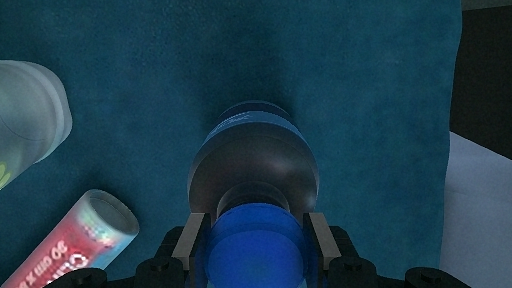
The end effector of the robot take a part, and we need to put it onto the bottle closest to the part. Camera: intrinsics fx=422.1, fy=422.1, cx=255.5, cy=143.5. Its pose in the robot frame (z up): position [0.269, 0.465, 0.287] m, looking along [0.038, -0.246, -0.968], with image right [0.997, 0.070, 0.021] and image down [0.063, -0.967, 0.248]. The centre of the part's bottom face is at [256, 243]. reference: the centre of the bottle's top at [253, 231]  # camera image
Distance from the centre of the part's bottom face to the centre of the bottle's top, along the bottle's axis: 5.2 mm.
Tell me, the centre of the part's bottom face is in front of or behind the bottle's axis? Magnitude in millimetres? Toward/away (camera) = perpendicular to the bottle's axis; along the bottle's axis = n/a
2.3 mm behind
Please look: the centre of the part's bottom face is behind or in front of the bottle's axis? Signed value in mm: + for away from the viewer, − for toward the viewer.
2.3
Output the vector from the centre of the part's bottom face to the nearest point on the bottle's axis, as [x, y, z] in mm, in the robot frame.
[-1.0, 2.2, 0.0]
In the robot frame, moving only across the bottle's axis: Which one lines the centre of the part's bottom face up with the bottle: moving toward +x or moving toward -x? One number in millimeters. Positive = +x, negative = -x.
-1.0
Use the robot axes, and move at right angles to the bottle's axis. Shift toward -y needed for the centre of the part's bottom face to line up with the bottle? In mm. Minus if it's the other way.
-2.2
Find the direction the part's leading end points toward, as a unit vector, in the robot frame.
[0.01, 0.07, -1.00]
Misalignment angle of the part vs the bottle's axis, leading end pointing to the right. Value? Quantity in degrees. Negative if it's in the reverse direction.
0.9
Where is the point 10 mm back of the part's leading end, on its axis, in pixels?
[256, 259]
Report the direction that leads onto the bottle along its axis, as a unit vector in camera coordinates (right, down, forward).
[-0.02, -0.25, 0.97]
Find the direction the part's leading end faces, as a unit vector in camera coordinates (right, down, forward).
[-0.01, -0.31, 0.95]
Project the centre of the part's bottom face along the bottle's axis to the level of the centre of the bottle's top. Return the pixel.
[256, 236]
